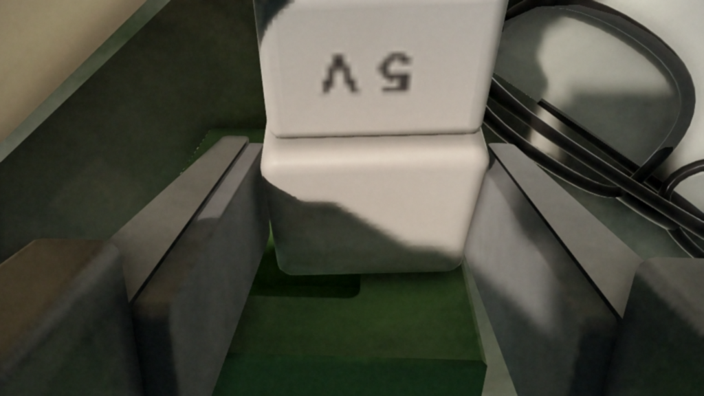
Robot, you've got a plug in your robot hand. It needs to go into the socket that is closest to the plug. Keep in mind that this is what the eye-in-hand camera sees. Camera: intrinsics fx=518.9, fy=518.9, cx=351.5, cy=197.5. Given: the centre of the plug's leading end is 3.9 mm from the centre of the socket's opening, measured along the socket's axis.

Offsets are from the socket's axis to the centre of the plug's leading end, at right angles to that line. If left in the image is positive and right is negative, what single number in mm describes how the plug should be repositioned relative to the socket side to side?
+19 mm

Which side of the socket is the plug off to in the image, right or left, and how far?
Right, 19 mm

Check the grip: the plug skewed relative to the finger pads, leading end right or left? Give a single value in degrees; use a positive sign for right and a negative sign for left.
1.5

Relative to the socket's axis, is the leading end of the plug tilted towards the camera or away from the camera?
Away

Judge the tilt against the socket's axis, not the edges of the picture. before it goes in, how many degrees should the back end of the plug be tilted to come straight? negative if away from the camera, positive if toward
-16.4°

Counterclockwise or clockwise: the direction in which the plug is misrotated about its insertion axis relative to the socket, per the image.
counterclockwise

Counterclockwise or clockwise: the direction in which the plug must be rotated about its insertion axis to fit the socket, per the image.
clockwise

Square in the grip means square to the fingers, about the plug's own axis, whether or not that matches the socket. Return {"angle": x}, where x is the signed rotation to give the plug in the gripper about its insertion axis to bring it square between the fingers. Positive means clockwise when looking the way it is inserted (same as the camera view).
{"angle": 2.8}

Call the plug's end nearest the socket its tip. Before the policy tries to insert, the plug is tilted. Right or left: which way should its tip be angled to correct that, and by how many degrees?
Left, 2.0 degrees

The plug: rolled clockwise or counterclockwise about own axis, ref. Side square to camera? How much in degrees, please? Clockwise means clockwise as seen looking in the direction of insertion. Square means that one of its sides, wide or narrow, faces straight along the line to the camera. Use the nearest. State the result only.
3.1° counterclockwise

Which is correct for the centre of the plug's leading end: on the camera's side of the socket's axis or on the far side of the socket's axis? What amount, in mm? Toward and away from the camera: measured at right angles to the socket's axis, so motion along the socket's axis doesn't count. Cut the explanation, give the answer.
1 mm to the far side
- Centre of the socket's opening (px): (269, 250)
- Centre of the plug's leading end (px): (367, 228)
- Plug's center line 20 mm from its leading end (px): (368, 153)
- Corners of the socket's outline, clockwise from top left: (196, 213), (363, 216), (360, 298), (153, 293)
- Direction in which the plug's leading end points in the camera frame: [0.01, 0.67, 0.74]
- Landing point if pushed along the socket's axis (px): (367, 244)
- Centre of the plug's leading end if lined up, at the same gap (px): (267, 234)
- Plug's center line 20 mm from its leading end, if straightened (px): (369, 134)
